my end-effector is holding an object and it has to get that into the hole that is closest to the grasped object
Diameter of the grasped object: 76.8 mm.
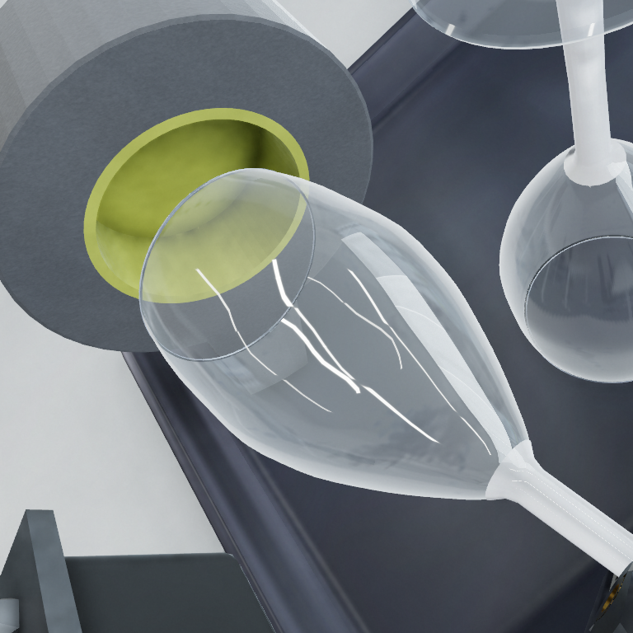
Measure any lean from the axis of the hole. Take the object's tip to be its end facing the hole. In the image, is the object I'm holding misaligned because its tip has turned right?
No
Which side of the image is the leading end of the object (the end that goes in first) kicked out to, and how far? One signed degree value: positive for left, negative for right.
16°
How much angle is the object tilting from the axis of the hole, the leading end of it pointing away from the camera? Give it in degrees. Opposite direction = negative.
5
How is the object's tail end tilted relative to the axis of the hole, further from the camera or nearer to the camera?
Nearer
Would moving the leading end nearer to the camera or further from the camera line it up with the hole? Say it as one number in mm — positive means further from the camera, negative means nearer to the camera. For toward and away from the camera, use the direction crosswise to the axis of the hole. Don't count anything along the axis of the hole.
0
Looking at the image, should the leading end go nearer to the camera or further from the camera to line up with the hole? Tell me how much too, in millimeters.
0 mm
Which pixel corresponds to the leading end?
x=234, y=269
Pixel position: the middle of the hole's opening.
x=205, y=216
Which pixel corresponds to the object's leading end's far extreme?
x=272, y=326
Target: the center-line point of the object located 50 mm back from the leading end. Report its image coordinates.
x=334, y=343
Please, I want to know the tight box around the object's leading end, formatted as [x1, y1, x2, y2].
[138, 167, 314, 360]
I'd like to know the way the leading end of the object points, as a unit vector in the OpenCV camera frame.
[-0.66, -0.47, 0.59]
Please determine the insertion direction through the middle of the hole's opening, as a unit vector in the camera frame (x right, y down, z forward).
[-0.47, -0.69, 0.56]
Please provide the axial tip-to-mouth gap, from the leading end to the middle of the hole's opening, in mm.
29 mm
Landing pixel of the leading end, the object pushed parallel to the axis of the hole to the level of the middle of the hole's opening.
x=203, y=218
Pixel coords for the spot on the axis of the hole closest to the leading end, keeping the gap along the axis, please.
x=236, y=268
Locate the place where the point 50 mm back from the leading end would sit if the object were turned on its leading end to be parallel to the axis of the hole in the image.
x=301, y=380
